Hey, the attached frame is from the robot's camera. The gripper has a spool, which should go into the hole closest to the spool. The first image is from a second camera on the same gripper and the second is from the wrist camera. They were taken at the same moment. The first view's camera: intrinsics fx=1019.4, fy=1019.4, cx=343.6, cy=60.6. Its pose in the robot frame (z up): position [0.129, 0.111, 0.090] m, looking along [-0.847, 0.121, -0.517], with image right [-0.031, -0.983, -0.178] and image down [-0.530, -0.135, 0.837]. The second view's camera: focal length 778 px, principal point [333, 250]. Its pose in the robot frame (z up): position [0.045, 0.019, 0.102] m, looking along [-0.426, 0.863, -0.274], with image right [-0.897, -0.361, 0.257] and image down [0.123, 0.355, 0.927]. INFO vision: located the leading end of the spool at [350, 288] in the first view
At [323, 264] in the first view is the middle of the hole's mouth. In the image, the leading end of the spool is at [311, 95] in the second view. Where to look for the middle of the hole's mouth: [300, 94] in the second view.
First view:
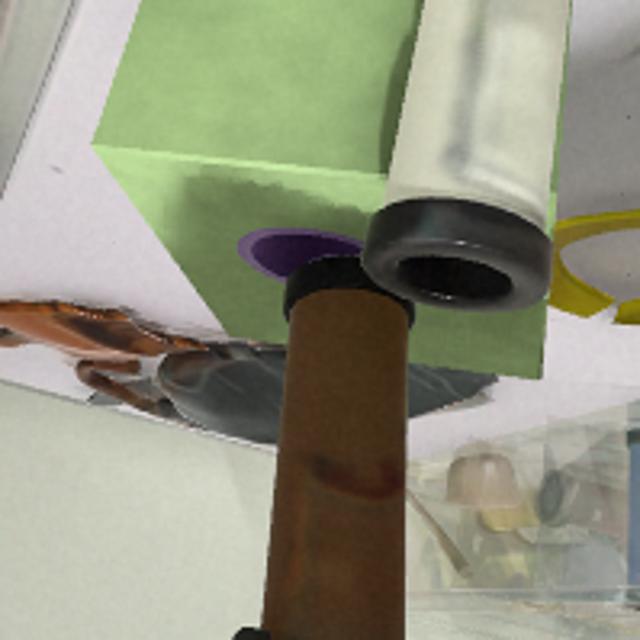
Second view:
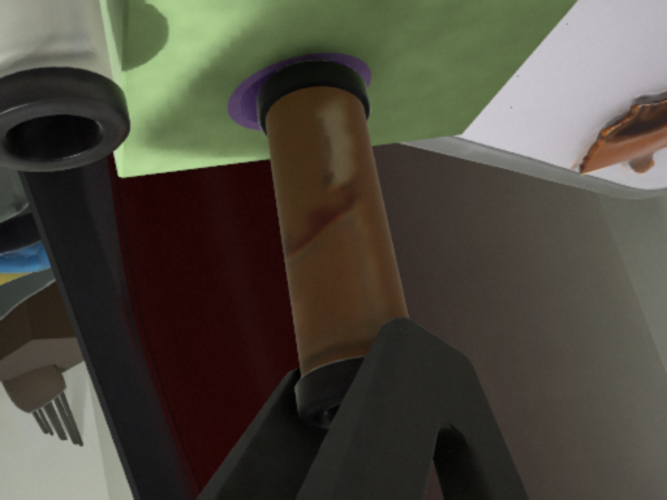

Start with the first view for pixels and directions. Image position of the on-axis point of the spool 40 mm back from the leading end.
[333, 596]

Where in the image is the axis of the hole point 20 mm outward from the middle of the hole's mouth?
[295, 405]

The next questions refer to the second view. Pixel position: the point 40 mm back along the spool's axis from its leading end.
[342, 317]

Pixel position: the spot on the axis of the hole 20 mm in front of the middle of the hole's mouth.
[329, 200]

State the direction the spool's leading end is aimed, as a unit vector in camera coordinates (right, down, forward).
[-0.12, -0.88, 0.46]

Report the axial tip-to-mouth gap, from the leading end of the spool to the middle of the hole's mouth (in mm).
3 mm

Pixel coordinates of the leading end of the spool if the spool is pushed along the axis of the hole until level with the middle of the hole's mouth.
[307, 80]

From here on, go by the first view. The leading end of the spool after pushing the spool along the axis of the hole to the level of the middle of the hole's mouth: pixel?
[354, 268]

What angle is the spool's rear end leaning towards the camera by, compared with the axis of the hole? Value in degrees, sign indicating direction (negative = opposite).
12

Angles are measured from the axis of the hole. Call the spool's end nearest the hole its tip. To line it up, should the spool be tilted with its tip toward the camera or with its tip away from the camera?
Tilt it 12° with its tip toward the camera.

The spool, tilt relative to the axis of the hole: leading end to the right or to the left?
Left

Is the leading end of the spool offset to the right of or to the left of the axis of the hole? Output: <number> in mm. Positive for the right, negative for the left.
4
